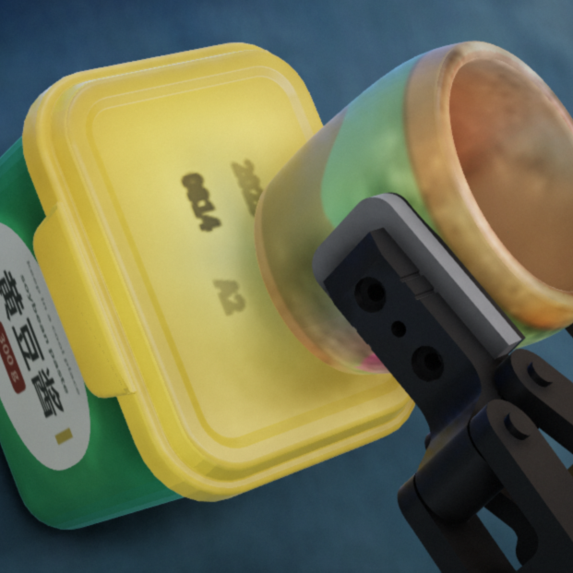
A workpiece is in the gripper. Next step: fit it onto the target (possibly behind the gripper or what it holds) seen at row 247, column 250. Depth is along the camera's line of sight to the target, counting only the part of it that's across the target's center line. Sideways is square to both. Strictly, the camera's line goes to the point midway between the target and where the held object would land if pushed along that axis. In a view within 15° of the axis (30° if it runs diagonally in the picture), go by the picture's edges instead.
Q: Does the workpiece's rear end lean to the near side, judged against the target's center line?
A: no
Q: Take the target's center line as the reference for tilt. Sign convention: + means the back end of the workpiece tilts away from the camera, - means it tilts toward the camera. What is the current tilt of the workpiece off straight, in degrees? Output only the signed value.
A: +14
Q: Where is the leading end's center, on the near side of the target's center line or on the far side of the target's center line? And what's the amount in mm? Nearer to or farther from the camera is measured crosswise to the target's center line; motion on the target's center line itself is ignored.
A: far side, 9.7 mm
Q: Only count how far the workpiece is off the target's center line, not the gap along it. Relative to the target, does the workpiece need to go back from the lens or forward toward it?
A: Forward toward the lens, 9.7 mm.
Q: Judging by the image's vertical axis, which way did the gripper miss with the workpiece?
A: Down
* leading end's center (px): (325,274)
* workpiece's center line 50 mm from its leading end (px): (520,177)
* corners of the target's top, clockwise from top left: (46,86), (290,38), (439,396), (204,486)
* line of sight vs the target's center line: 41 degrees
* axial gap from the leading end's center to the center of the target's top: 5.0 mm
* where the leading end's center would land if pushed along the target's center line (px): (310,282)
